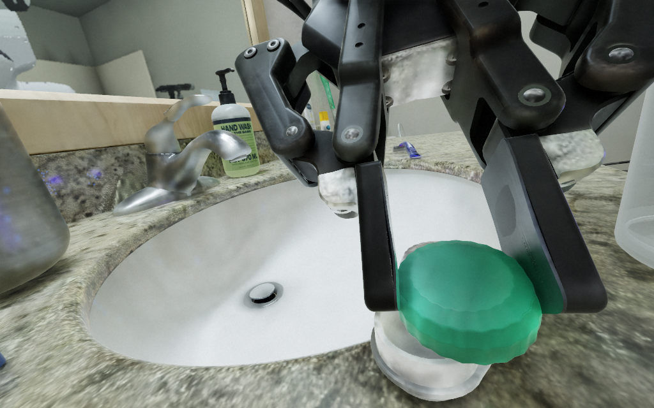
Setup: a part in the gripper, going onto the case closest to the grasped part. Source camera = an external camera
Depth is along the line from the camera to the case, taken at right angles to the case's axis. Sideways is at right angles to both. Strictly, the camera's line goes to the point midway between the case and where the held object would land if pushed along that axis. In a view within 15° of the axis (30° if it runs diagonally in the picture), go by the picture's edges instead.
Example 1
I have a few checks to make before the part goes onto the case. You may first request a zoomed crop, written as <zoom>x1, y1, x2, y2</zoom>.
<zoom>274, 28, 654, 408</zoom>
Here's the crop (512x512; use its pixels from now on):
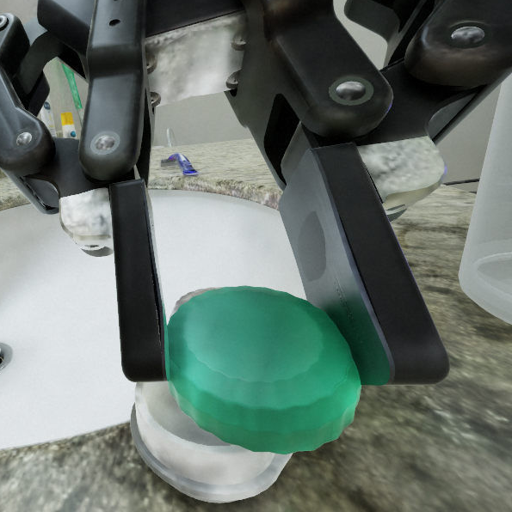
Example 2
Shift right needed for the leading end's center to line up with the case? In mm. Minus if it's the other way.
-9
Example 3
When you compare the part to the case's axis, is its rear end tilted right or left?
left
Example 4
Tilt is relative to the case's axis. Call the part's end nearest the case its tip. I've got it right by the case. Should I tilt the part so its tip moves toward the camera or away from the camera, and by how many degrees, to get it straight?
Tip toward the camera, 12°
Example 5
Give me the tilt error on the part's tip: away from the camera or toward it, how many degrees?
Away from the camera, 12°
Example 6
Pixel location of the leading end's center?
[249, 369]
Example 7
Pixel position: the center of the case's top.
[201, 393]
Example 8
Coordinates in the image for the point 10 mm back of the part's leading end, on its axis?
[247, 330]
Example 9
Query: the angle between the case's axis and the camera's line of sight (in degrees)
48 degrees
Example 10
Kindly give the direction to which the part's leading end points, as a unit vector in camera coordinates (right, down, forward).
[0.27, 0.86, 0.44]
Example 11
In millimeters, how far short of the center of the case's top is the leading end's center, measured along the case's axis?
7 mm
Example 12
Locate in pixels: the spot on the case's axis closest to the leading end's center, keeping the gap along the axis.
[200, 365]
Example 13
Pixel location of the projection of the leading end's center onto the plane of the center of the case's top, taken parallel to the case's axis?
[248, 398]
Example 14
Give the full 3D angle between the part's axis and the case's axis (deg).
13 degrees
